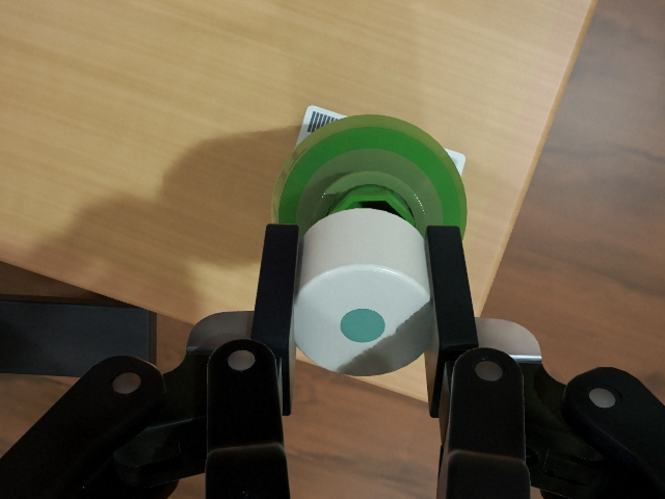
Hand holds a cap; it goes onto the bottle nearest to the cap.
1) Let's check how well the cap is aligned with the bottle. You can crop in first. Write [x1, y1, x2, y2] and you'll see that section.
[240, 120, 470, 350]
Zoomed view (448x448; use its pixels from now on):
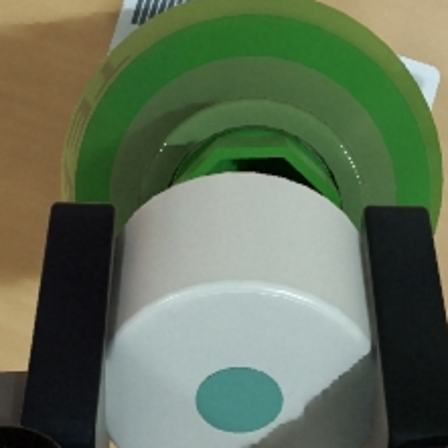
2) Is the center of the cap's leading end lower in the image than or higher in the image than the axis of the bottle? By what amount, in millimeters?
Lower, 0.4 mm
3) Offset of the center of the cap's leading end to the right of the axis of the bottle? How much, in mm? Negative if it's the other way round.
-2.0
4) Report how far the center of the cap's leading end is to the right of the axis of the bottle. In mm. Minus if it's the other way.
-2.0
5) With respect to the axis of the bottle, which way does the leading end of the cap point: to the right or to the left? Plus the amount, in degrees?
0°
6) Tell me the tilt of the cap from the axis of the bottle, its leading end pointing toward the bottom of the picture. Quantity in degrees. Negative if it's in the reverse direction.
-27
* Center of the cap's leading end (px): (238, 278)
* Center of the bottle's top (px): (254, 232)
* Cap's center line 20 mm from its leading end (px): (239, 396)
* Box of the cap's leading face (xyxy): [107, 168, 371, 377]
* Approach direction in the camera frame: [0.04, -0.16, 0.99]
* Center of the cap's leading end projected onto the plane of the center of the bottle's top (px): (238, 235)
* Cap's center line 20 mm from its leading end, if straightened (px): (238, 314)
